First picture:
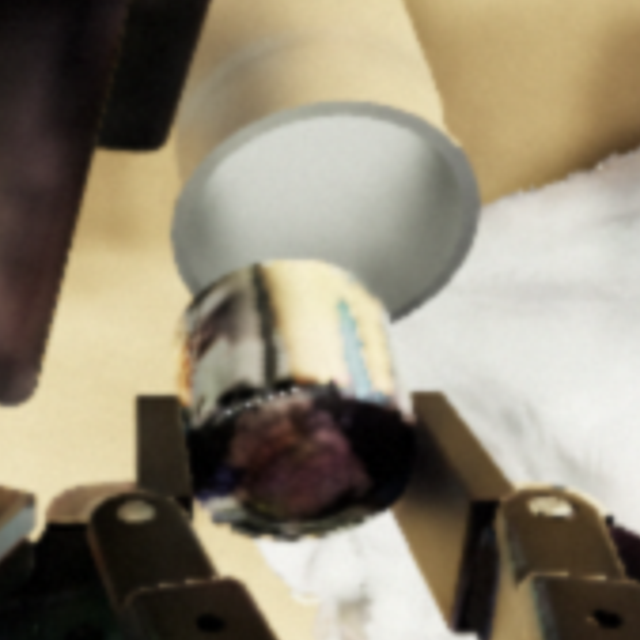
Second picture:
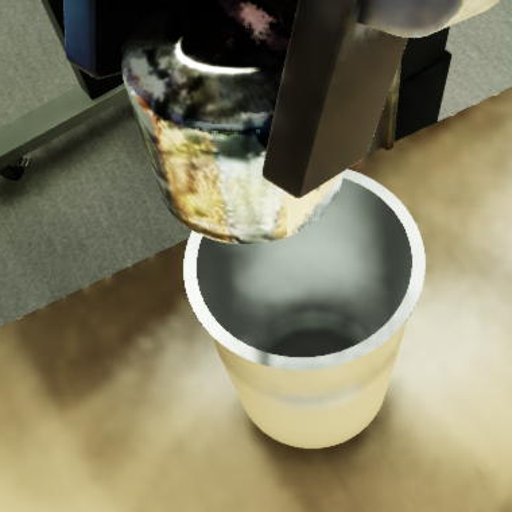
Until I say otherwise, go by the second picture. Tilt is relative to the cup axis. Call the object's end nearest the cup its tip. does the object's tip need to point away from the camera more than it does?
yes
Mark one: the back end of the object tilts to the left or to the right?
right
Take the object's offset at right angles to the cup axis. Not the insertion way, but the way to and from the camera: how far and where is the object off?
5 mm too far from the camera
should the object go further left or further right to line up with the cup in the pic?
further right
